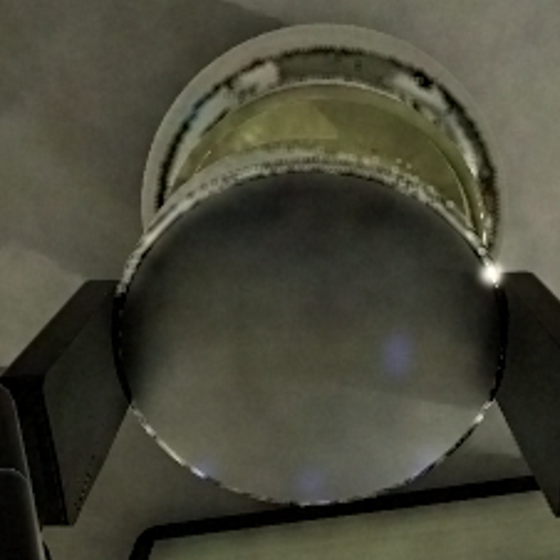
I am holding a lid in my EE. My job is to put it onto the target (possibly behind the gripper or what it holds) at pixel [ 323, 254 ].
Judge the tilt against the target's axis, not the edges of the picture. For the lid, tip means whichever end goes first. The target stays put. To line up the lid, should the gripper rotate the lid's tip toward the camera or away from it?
Rotate the tip 5° away from the camera.

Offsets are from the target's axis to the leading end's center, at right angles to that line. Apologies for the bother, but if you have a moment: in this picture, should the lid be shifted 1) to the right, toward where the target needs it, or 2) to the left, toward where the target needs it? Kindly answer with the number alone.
1

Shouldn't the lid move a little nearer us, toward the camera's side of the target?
Yes

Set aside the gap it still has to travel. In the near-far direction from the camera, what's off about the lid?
It's too far from the camera.
